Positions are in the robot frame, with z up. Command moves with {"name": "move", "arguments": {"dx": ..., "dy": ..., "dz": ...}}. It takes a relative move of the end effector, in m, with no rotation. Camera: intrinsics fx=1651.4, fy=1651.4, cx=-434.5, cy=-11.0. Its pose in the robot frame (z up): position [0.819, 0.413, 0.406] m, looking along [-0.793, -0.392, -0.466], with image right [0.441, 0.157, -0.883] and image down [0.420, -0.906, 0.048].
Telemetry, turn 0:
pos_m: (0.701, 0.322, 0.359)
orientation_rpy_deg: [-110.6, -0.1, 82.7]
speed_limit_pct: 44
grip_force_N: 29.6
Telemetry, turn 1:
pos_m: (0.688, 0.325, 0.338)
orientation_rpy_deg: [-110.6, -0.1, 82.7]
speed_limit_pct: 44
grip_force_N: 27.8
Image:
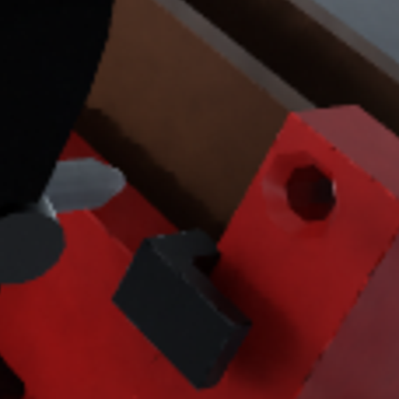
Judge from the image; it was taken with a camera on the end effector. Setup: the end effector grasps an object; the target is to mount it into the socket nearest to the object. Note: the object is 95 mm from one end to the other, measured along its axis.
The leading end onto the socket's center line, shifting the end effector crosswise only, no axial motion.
{"name": "move", "arguments": {"dx": 0.001, "dy": -0.006, "dz": 0.000}}
